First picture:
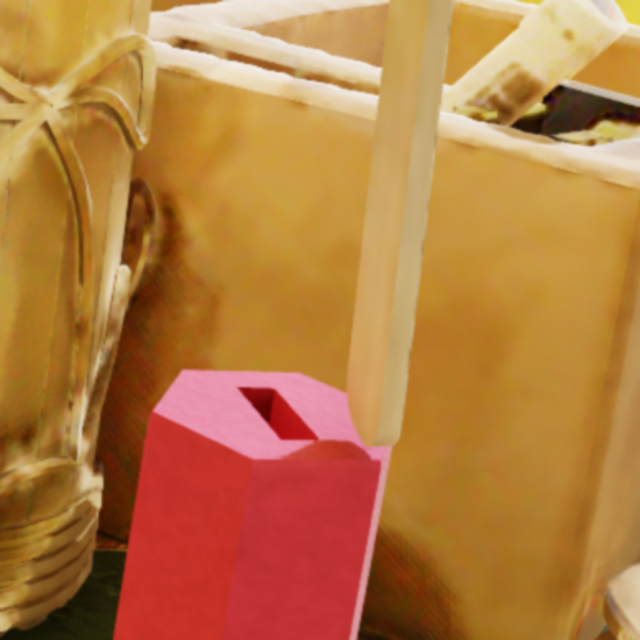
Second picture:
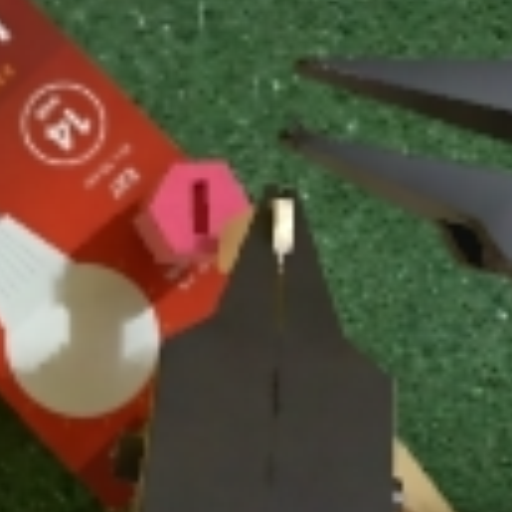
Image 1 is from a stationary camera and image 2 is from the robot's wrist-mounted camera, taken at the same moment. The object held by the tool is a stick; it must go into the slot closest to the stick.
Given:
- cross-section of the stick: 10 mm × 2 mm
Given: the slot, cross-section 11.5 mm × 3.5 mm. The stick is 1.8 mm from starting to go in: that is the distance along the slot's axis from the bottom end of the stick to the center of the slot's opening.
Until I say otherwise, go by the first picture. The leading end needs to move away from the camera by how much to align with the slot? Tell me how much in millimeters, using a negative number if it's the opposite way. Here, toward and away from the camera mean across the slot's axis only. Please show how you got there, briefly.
Leading end at (370, 434), slot at (277, 413)
Gap along the axis ≈ 1.8 mm
Pushed straight in, it lands at (366, 454)
Its miss has a component of 25.5 px toward the camera
Scale that way ≈ 4.34 px/mm
Offset = 25.5 / 4.34 = 5.9 mm
Final answer: +5.9
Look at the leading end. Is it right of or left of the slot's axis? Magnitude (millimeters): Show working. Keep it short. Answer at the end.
Leading end at (370, 434), slot at (277, 413)
Gap along the axis ≈ 1.8 mm
Pushed straight in, it lands at (366, 454)
Its miss has a component of 94.9 px right
Scale that way ≈ 11.97 px/mm
Offset = 94.9 / 11.97 = 7.9 mm
Final answer: Right, 7.9 mm
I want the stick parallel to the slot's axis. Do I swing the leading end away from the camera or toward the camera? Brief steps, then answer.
If it were straight, the stick would be seen about 69° from end-on
It's seen about 65° from end-on
Its rear end leans 69 - 65 = 4° toward the camera, so its leading end points away from the camera
Final answer: Toward
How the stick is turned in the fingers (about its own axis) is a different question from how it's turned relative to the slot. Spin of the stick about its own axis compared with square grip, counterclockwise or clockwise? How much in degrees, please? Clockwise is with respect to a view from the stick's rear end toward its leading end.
Counterclockwise, 3°
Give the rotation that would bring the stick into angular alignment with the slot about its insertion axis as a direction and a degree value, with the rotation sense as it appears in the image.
anticlockwise 7 deg
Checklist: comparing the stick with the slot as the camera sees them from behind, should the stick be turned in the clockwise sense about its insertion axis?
No
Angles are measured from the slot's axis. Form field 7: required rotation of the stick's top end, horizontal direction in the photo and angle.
Right, 3°
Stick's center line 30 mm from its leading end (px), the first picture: (411, 82)
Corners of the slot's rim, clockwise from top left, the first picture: (236, 387), (274, 387), (320, 440), (281, 440)
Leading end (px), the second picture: (223, 247)
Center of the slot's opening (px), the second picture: (200, 207)
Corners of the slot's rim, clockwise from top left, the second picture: (191, 180), (207, 180), (208, 234), (192, 234)
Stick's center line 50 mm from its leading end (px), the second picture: (240, 245)
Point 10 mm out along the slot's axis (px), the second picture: (206, 203)
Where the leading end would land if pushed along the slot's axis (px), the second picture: (222, 247)
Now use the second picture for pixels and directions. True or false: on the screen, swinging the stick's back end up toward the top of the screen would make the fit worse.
False
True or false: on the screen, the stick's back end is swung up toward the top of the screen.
False
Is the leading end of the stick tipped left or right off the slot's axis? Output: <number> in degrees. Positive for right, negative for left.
+5
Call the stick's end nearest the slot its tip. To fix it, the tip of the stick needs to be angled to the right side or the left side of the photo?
It needs to be angled to the left side.
